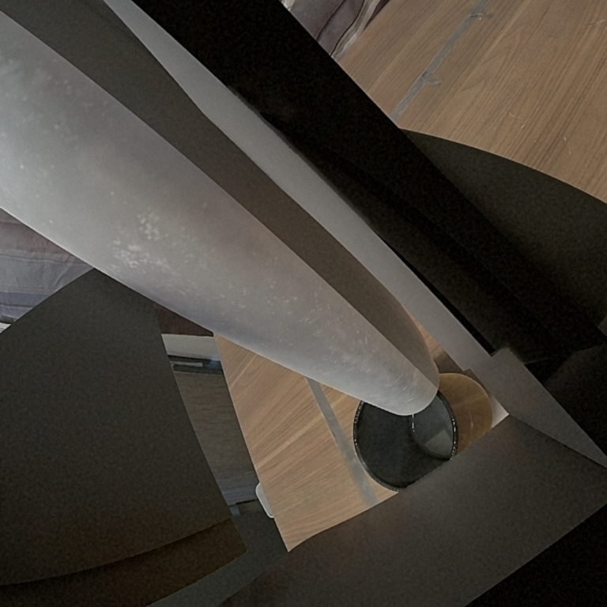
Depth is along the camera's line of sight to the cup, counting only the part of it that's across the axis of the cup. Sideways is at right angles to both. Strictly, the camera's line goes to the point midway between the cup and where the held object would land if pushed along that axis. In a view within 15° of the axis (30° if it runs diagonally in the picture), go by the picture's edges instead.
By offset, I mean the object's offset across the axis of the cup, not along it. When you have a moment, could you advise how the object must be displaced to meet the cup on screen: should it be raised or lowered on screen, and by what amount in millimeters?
Lowered, 36.8 mm
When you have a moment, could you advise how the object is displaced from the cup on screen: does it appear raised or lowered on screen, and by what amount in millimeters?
Raised, 36.8 mm
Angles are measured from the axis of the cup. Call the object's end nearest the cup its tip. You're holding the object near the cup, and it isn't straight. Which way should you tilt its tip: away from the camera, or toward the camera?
toward
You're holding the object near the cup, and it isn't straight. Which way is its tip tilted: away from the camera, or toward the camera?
away
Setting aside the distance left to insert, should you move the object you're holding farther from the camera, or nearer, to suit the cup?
Farther
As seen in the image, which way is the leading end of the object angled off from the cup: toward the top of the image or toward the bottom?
bottom
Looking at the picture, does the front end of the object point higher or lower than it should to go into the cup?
lower
